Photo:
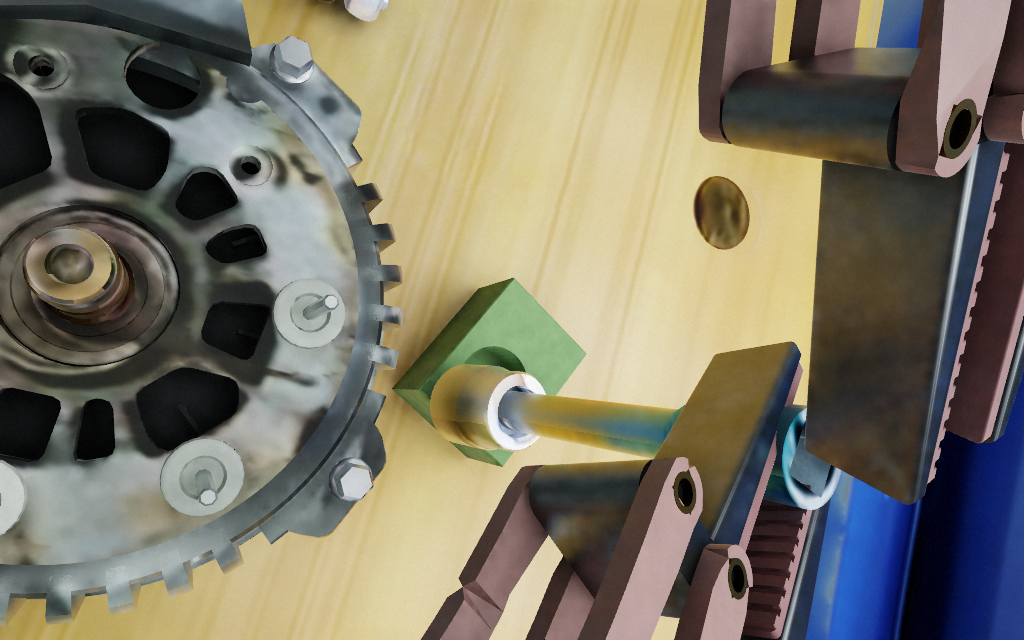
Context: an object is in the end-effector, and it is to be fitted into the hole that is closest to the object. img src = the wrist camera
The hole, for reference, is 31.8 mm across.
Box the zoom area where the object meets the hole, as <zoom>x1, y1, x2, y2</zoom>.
<zoom>260, 230, 640, 610</zoom>
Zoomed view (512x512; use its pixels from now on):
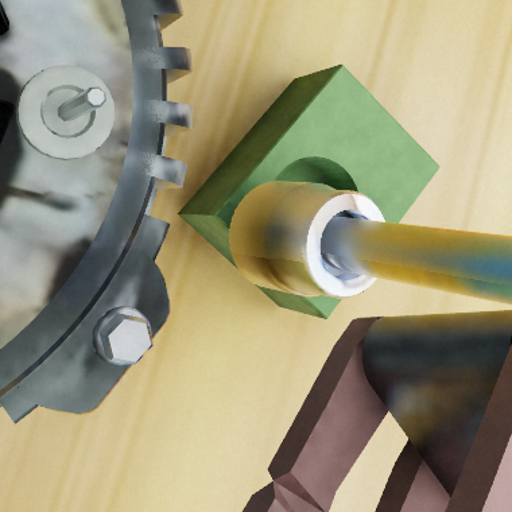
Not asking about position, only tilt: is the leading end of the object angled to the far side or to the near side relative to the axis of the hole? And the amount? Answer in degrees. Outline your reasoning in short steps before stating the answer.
Leading end at (274, 234)
50 mm back along its center line: (383, 249)
If it were straight, that would be at (353, 240)
The difference has a component of 31.4 px to the far side
At about 3.67 px/mm, that's 31.4 / 3.67 = 8.6 mm
Its tail end leans asin(8.6 / 50) = 10° that way, so its leading end points to the near side
Final answer: 10° to the near side
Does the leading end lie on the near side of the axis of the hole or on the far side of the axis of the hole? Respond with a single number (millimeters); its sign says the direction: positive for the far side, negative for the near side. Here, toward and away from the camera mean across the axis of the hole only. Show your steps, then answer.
Leading end at (274, 234), hole at (315, 207)
Gap along the axis ≈ 12.1 mm
Pushed straight in, it lands at (258, 232)
Its miss has a component of 54.8 px to the near side
Scale that way ≈ 3.02 px/mm
Offset = 54.8 / 3.02 = 18.1 mm
Final answer: -18.1
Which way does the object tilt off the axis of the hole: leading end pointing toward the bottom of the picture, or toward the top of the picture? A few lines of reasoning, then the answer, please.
Leading end at (274, 234)
50 mm back along its center line: (383, 249)
If it were straight, that would be at (353, 240)
The difference has a component of 8.3 px toward the bottom of the picture
At about 4.2 px/mm, that's 8.3 / 4.2 = 2.0 mm
Its tail end leans asin(2.0 / 50) = 2° that way, so its leading end points toward the top of the picture
Final answer: up
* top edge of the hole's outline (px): (317, 156)
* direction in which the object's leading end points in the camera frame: [-0.59, 0.03, 0.81]
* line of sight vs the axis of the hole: 25°
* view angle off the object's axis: 32°
